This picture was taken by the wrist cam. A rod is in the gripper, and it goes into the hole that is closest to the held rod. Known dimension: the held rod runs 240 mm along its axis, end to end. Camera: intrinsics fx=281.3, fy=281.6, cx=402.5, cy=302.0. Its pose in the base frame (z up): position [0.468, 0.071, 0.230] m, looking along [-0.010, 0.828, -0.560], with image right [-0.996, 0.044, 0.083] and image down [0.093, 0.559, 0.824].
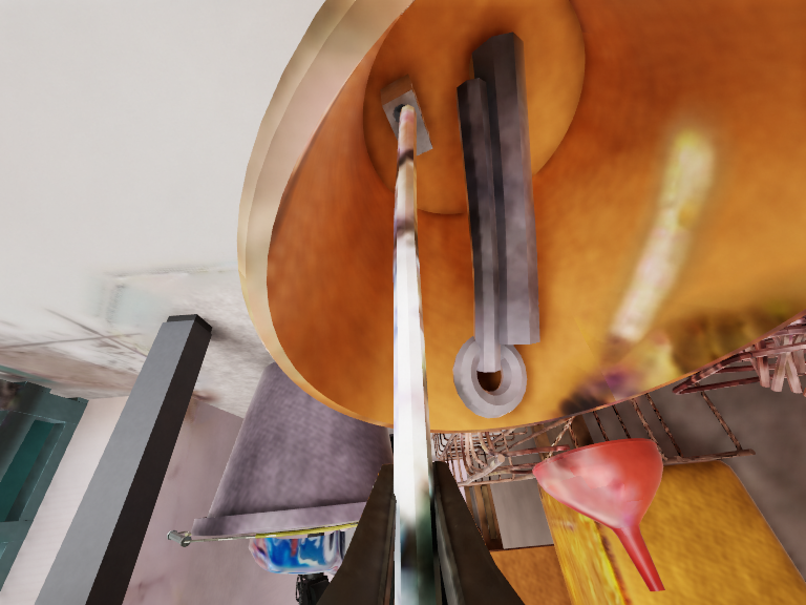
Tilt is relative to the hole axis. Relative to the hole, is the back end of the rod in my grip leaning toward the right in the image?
No

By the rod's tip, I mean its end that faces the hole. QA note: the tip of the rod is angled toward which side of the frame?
Right

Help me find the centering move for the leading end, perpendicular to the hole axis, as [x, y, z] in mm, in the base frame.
[3.8, 0.4, 0.0]

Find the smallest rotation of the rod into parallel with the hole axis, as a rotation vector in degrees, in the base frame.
[2, -5, 0]

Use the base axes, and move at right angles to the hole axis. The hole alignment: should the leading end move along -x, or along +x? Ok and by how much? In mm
+x, 4 mm

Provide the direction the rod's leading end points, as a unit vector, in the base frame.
[-0.08, -0.03, -1.00]

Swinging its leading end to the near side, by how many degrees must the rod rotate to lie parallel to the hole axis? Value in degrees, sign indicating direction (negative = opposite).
-1

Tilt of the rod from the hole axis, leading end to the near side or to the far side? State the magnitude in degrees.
near side, 1°
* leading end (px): (408, 113)
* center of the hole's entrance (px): (401, 114)
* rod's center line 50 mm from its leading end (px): (409, 159)
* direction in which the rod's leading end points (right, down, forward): [0.00, -0.85, 0.53]
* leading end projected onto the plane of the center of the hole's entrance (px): (407, 112)
